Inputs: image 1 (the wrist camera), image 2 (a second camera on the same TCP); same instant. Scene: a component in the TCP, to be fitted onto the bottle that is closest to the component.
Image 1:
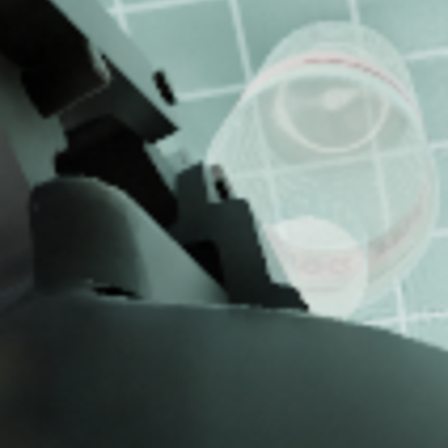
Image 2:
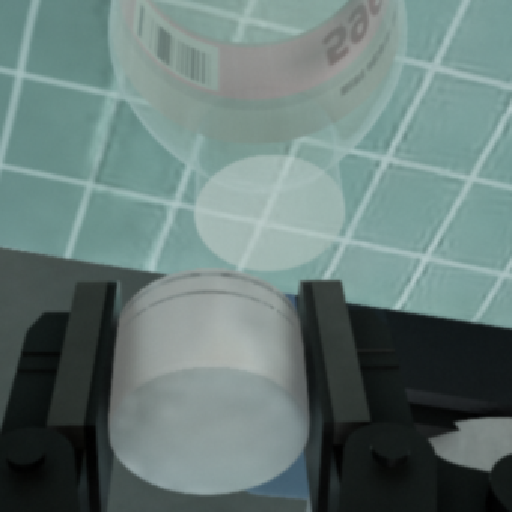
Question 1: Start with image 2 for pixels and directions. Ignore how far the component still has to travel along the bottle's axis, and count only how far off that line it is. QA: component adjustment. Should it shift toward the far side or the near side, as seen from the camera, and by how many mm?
Near side, 11.8 mm
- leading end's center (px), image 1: (222, 284)
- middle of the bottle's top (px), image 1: (305, 276)
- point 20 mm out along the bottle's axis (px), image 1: (299, 311)
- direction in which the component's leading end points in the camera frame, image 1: [0.12, -0.39, 0.91]
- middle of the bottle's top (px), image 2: (270, 215)
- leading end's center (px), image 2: (209, 335)
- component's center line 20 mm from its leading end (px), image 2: (209, 431)
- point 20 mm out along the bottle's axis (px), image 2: (275, 295)
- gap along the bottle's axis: 16.7 mm
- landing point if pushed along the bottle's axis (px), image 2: (209, 267)
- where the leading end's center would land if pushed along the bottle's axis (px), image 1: (233, 257)
